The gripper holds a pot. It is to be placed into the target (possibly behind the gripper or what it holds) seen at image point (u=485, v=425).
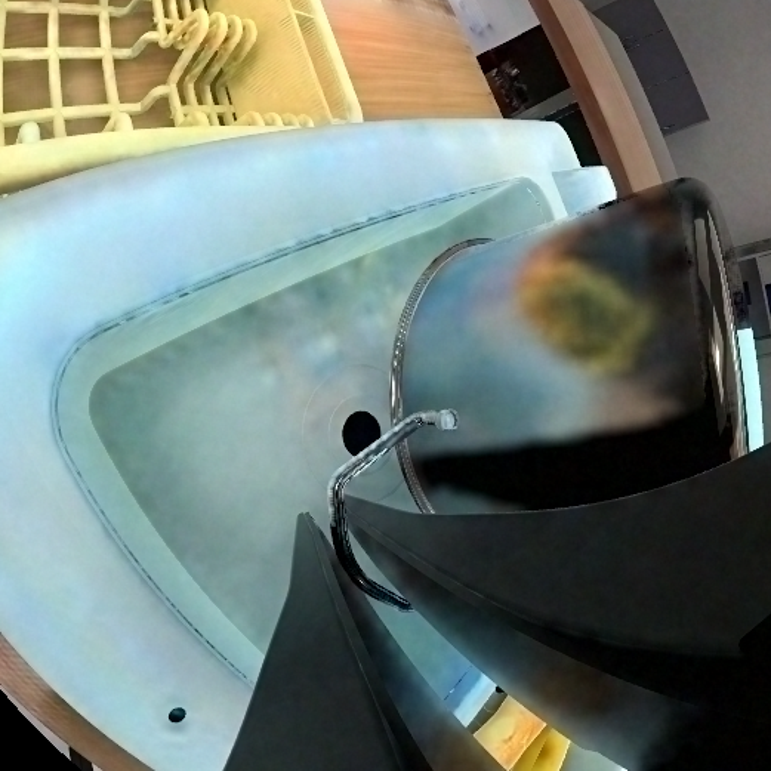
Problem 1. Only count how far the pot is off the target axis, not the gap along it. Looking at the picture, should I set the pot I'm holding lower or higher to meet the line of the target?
lower
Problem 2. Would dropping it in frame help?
Yes
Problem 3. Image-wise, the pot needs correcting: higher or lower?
Lower
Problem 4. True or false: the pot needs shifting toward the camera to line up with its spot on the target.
True
